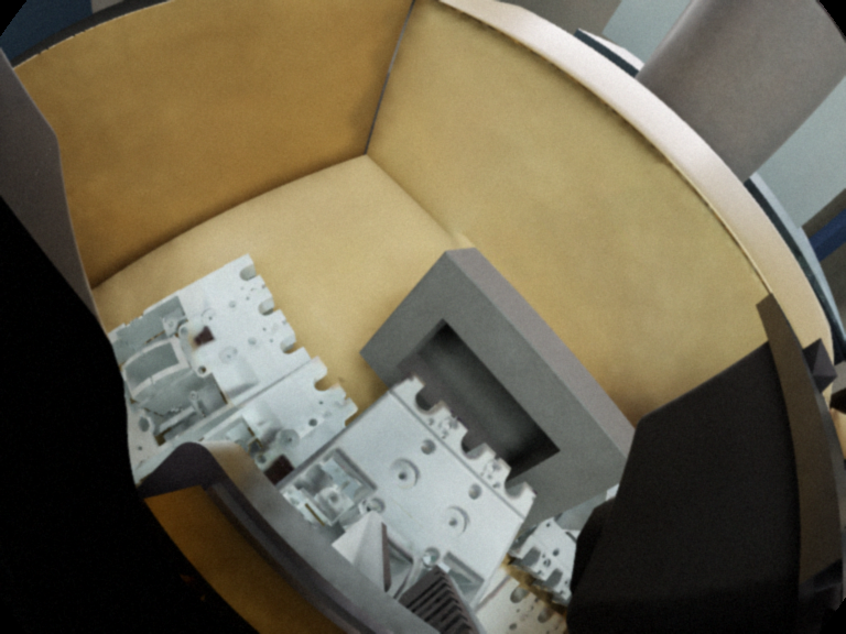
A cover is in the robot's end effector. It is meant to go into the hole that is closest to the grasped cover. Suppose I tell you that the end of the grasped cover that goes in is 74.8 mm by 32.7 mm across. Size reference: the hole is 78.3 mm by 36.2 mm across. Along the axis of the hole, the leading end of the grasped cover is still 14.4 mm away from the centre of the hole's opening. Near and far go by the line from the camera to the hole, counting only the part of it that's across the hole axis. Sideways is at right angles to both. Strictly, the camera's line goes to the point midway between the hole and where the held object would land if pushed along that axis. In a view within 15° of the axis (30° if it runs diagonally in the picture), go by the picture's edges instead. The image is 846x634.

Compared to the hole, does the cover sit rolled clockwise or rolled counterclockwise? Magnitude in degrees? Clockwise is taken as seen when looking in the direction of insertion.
1° counterclockwise

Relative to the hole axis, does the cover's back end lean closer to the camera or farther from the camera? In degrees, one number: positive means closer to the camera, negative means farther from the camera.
-12

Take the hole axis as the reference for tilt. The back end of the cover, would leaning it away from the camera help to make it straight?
No

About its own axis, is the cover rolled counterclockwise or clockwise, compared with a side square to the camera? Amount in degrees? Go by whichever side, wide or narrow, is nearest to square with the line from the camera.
14° clockwise

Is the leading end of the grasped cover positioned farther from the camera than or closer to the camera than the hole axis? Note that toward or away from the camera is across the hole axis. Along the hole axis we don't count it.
Farther

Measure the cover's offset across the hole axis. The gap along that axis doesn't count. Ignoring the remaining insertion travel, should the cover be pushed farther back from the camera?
No.

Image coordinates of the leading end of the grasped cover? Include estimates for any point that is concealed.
(455, 448)

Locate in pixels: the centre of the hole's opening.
(475, 408)

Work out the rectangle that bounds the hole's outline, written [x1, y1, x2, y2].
[395, 318, 560, 484]

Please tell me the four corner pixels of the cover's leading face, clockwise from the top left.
(412, 369), (537, 493), (489, 509), (380, 403)

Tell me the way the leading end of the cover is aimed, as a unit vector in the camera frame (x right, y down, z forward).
[0.54, -0.38, 0.75]

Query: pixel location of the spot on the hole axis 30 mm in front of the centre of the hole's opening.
(447, 442)

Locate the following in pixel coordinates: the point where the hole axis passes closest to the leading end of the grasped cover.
(463, 423)

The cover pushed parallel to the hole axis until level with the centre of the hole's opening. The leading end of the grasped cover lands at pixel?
(467, 432)
